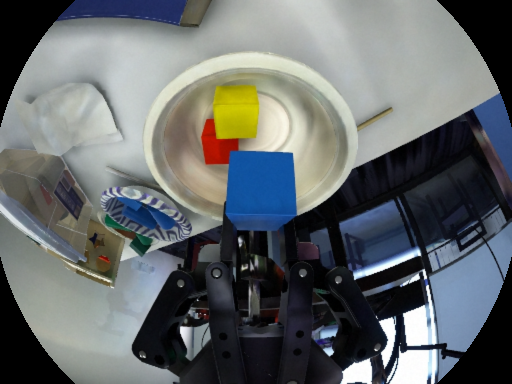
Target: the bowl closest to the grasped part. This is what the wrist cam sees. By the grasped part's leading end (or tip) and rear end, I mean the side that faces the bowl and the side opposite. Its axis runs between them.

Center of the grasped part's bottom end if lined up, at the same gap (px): [248, 185]
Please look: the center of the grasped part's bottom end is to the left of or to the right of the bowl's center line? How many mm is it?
Right, 6.5 mm
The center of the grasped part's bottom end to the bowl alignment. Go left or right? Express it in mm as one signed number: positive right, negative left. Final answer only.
-6.5
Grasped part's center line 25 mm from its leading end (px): [258, 216]
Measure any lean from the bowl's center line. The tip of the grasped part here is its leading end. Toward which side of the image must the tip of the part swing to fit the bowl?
Left
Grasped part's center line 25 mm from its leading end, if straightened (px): [260, 211]
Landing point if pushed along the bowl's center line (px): [258, 161]
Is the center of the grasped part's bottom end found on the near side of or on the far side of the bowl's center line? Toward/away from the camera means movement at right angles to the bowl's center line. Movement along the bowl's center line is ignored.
Near side
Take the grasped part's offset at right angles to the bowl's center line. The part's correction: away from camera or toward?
Away from the camera.
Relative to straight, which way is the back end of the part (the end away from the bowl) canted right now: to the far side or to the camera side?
Far side
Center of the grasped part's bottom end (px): [259, 176]
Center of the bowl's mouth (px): [249, 170]
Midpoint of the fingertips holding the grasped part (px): [257, 206]
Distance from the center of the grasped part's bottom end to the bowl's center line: 11.1 mm
